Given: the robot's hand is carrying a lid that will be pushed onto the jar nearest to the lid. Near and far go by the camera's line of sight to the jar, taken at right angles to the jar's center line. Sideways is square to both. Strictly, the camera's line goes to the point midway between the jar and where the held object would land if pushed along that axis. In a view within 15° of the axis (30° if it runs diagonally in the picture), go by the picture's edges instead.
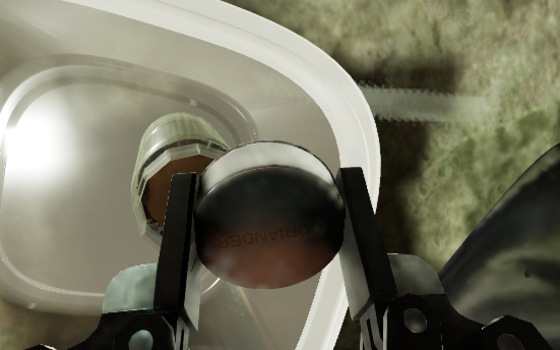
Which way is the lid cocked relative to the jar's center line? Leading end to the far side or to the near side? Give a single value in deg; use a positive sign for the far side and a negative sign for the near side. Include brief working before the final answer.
If it were straight, the lid would be seen about 27° from end-on
It's seen about 35° from end-on
Its rear end leans 35 - 27 = 8° to the far side, so its leading end points to the near side
Answer: -8
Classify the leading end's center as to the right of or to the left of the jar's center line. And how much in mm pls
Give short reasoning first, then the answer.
Leading end at (266, 204), jar at (196, 207)
Gap along the axis ≈ 9.6 mm
Pushed straight on, it lands at (258, 194)
Its miss has a component of 61.6 px right
Scale that way ≈ 3.09 px/mm
Offset = 61.6 / 3.09 = 19.9 mm
Answer: 19.9 mm right
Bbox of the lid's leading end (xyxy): [193, 138, 337, 258]
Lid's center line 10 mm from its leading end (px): (268, 224)
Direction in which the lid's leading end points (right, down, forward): [-0.07, -0.46, 0.89]
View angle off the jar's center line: 22°
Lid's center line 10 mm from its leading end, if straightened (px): (276, 216)
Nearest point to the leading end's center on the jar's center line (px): (199, 219)
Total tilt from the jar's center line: 18°
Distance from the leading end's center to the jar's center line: 20.8 mm
